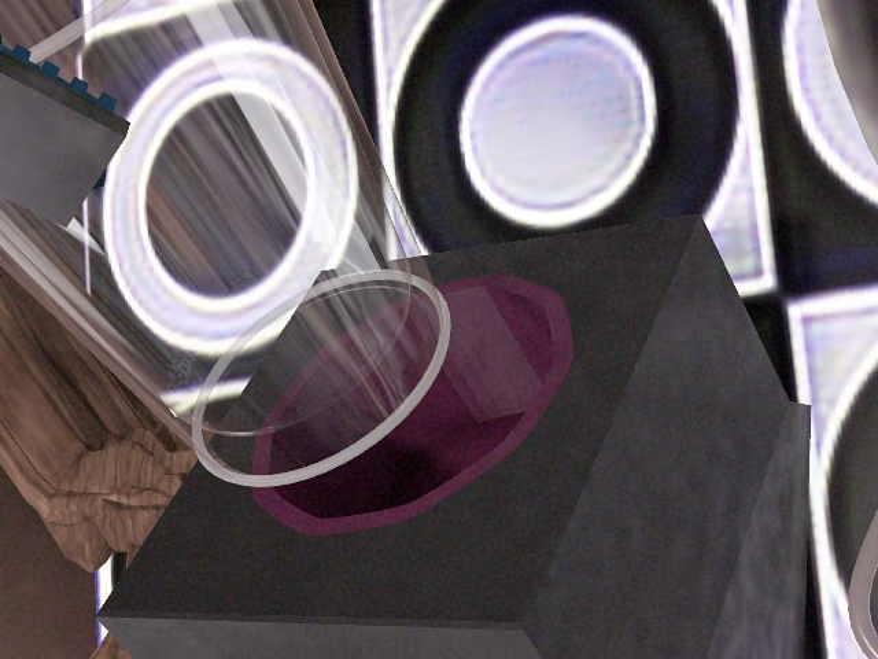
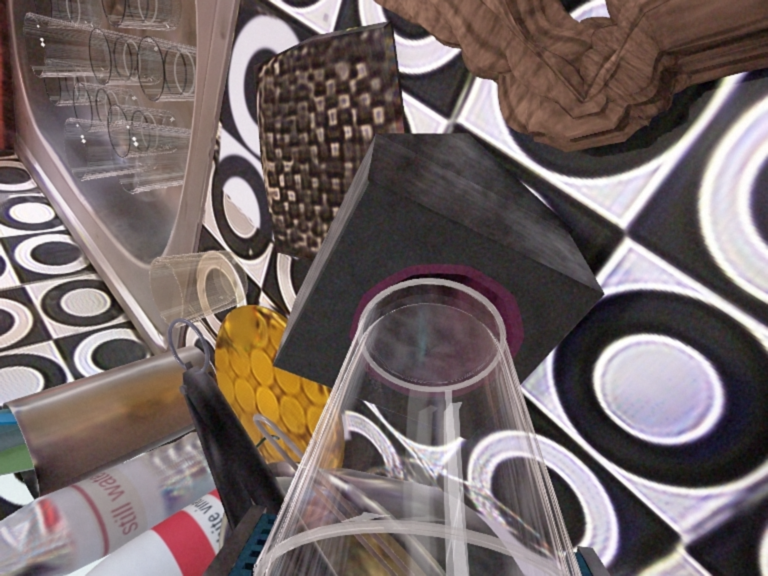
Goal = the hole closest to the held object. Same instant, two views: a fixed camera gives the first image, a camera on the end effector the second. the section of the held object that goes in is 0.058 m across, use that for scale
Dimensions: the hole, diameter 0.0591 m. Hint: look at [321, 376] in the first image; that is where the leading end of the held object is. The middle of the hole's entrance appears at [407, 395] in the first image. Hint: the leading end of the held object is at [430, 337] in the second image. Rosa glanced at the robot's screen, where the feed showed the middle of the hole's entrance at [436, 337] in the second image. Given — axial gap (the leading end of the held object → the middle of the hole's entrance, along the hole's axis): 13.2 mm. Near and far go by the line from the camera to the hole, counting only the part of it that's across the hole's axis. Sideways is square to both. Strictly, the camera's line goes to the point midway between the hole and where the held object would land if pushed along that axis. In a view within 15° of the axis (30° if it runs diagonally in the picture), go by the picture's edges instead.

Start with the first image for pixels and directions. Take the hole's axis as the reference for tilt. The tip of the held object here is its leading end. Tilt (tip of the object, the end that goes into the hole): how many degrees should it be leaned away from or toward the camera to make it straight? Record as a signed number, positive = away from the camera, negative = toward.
-4.4°
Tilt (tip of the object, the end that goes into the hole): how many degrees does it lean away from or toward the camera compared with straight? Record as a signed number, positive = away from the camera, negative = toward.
4.4°
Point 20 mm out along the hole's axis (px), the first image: [354, 315]
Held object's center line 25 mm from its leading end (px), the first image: [251, 275]
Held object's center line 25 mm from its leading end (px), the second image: [427, 390]
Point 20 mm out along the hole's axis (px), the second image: [438, 373]
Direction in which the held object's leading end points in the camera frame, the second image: [0.11, -0.58, 0.81]
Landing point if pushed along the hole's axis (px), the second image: [429, 315]
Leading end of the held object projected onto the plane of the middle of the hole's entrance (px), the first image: [356, 427]
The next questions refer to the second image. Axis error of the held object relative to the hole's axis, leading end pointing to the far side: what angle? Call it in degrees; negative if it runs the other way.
-1.2
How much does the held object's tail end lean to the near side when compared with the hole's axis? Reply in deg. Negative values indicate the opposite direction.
-1.2
